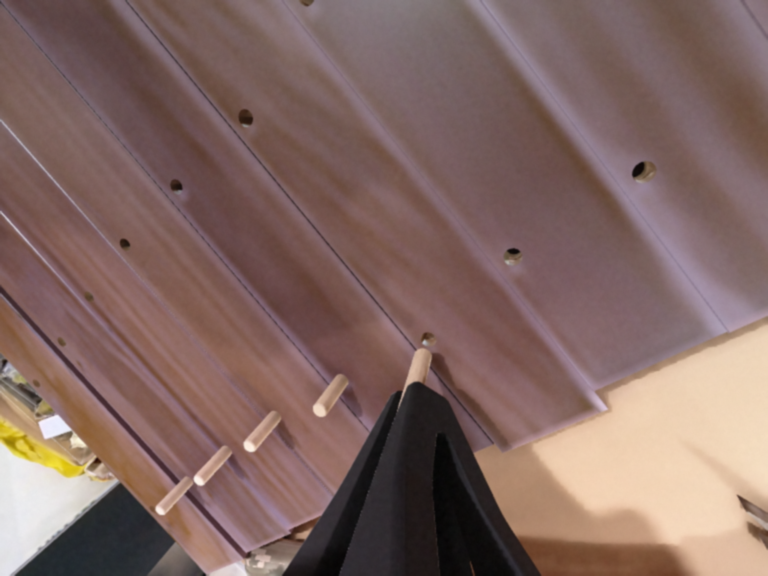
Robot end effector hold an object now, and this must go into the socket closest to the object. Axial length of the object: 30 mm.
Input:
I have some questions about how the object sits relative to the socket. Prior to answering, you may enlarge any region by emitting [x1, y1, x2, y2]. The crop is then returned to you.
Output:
[370, 300, 470, 400]
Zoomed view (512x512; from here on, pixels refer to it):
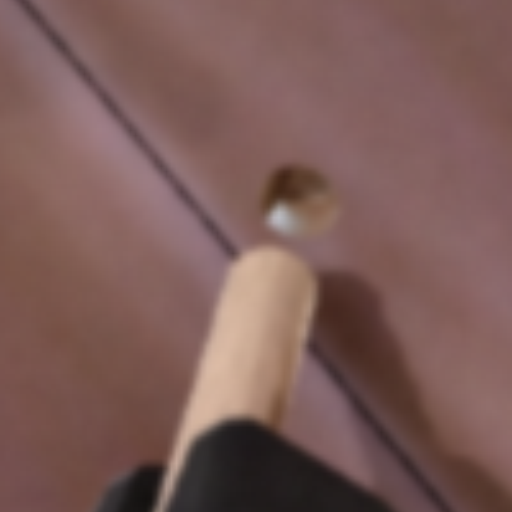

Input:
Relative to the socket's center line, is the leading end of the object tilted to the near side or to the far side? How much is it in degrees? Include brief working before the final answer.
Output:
If it were straight, the object would be seen about 32° from end-on
It's seen about 40° from end-on
Its rear end leans 40 - 32 = 8° to the far side, so its leading end points to the near side
=> Near side, 8°

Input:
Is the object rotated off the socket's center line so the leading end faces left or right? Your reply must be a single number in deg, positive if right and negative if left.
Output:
-6

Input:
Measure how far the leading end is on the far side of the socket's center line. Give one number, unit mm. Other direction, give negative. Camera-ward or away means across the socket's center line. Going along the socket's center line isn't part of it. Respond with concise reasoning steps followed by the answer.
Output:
Leading end at (274, 276), socket at (299, 202)
Gap along the axis ≈ 8.3 mm
Pushed straight in, it lands at (301, 216)
Its miss has a component of 11.6 px to the far side
Scale that way ≈ 12.83 px/mm
Offset = 11.6 / 12.83 = 0.9 mm
=> 0.9
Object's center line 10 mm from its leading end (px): (245, 381)
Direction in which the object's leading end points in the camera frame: [0.25, -0.49, 0.83]
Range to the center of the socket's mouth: 14.5 cm
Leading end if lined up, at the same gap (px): (271, 262)
